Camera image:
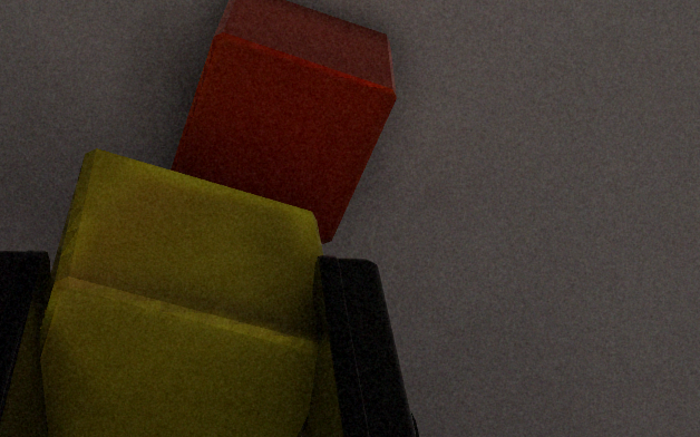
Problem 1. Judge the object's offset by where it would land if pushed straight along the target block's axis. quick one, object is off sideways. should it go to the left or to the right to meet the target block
to the right

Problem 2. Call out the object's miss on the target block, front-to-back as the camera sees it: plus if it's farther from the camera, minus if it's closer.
+6.5 mm

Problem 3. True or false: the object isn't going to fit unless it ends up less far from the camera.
True

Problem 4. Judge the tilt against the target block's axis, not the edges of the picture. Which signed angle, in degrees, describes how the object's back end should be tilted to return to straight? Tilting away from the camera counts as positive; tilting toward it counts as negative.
-2°

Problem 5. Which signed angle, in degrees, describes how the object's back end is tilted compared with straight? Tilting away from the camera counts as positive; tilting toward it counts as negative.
+2°

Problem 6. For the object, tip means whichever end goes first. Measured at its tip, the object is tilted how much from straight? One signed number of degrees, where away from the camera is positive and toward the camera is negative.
-2°

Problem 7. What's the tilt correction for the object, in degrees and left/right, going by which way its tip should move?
8° right

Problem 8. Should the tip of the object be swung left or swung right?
It should be swung right.

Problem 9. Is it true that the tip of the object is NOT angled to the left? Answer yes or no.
no

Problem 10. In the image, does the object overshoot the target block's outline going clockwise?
Yes.

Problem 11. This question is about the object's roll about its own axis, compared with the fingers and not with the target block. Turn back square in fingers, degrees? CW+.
-16°

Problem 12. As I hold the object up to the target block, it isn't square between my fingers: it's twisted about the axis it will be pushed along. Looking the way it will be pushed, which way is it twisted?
Clockwise
